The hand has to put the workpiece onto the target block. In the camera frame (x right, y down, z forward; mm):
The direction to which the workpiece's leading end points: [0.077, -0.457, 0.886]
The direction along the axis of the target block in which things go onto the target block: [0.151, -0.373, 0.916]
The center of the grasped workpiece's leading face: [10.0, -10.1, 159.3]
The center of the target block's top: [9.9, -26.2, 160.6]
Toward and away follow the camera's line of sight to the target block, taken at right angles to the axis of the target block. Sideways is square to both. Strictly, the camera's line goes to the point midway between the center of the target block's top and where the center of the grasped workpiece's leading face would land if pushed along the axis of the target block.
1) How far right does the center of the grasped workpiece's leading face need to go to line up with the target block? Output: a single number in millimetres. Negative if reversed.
-5.4
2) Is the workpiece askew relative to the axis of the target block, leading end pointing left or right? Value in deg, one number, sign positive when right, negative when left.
-6
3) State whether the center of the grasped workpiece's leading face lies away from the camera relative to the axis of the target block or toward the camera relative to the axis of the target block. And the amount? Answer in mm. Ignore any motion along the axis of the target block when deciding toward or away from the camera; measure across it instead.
13.4 mm away
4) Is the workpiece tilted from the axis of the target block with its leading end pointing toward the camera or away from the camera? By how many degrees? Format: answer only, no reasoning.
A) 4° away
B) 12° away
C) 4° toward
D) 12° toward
C
